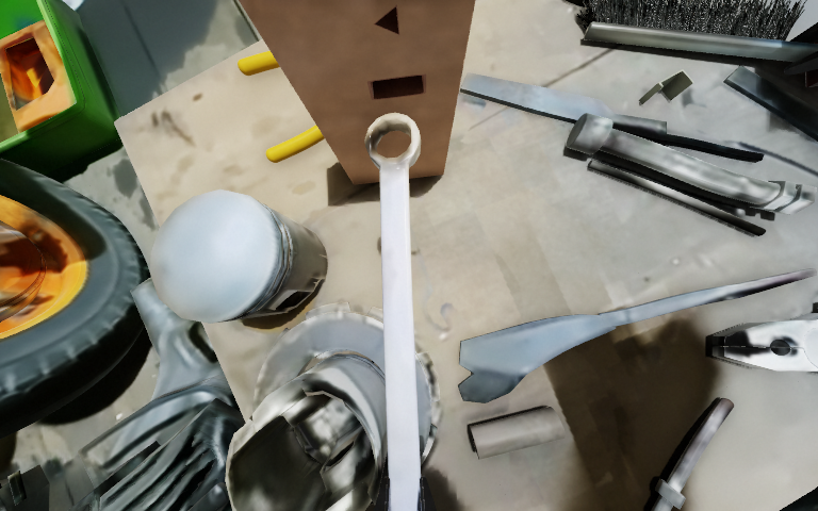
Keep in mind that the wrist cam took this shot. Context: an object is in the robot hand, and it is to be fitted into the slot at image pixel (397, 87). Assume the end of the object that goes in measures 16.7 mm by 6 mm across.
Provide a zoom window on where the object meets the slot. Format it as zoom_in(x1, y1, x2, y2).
zoom_in(140, 0, 560, 420)
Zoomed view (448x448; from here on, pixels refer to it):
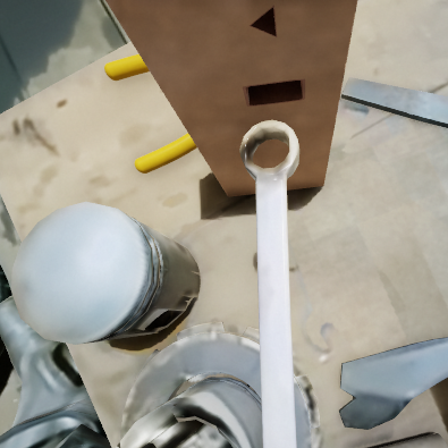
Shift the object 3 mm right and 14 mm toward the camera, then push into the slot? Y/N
No. That move goes the wrong way. Tilt the object's rear end 4 deg right and 3 deg toward the camera, pivoting on its leading end. Twist it 4 deg clockwise, as seen from its rear end. Move the object 3 mm right and 14 mm away from the camera. Then slide it straight in.
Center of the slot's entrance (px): [275, 93]
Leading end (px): [270, 126]
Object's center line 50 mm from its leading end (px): [275, 299]
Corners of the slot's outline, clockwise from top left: [245, 86], [302, 79], [302, 99], [249, 106]
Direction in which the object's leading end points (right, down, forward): [-0.03, -1.00, 0.09]
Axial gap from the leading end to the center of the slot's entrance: 23 mm
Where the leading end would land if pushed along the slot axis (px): [263, 58]
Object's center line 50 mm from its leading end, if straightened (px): [286, 298]
